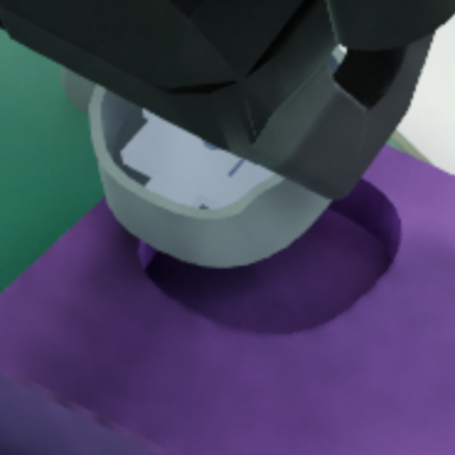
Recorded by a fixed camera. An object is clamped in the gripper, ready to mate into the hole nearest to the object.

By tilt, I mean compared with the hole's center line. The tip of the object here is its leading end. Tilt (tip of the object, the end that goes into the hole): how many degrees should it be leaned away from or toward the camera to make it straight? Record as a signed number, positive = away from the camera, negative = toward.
-12°
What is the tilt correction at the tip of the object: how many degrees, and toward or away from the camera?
12° toward the camera
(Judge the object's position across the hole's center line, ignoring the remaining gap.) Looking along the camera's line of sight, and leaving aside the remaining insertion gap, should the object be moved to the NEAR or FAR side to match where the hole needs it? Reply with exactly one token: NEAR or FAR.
NEAR
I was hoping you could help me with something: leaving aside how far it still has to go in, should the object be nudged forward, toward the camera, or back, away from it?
forward
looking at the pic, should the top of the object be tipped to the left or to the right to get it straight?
right
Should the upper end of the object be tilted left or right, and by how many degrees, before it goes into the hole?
Right, 7 degrees
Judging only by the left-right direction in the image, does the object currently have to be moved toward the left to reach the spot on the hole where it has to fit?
No
